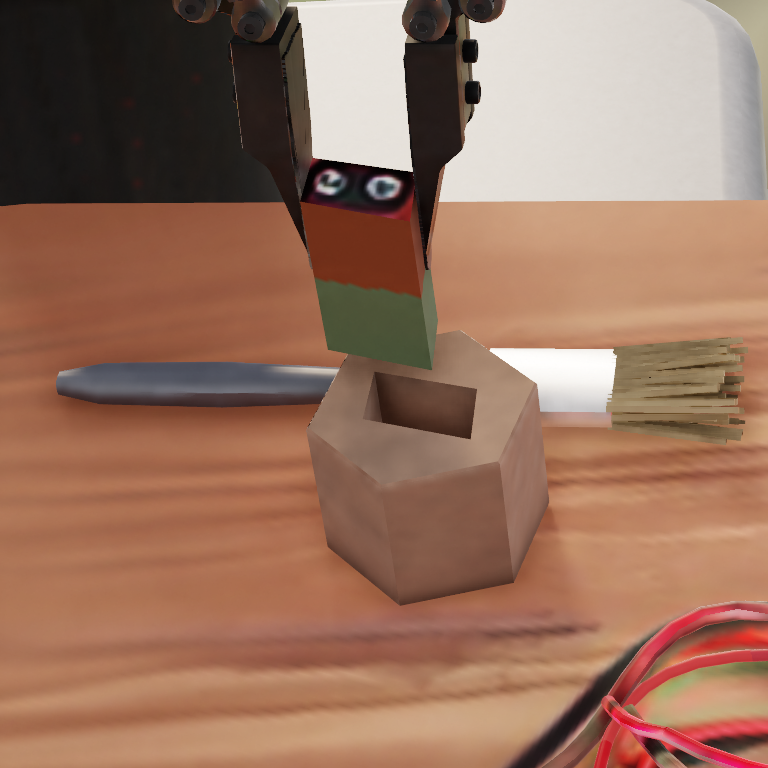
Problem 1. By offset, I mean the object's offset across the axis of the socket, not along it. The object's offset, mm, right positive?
-6.3 mm
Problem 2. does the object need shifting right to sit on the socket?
yes
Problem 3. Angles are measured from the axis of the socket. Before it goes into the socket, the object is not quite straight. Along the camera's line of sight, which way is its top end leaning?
Toward the camera
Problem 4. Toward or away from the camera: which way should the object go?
Toward the camera
